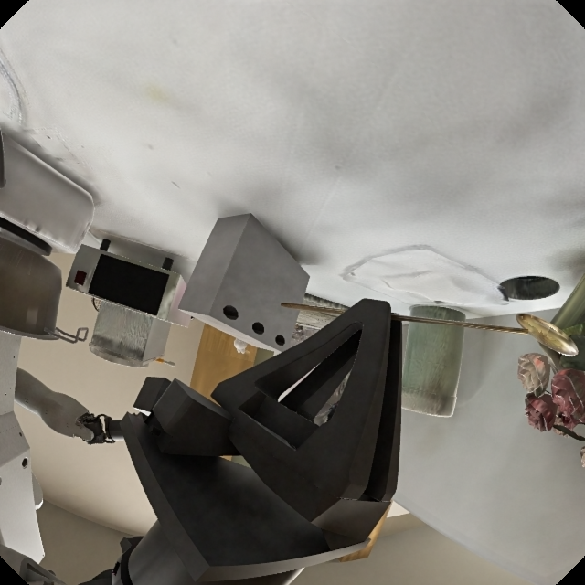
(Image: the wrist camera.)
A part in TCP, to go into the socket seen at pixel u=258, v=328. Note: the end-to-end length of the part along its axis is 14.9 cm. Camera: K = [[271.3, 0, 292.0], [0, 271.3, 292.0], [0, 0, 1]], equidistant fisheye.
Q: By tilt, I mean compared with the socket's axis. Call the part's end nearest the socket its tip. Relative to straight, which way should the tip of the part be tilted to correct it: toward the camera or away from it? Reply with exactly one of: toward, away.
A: toward

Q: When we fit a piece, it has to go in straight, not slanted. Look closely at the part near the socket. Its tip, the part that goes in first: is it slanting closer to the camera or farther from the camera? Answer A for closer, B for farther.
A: B

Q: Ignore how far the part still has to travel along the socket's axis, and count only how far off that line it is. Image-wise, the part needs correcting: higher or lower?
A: Lower

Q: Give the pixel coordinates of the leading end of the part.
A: (281, 304)

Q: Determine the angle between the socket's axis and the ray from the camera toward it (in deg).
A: 50

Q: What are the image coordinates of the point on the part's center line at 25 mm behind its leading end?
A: (313, 308)

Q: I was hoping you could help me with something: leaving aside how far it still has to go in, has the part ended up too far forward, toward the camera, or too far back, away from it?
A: forward

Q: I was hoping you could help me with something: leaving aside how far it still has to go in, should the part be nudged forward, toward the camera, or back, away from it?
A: back

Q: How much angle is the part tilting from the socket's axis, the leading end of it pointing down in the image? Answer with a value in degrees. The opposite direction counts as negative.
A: -1

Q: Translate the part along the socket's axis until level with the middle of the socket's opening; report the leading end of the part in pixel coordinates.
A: (259, 301)

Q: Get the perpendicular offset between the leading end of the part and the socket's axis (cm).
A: 1.68
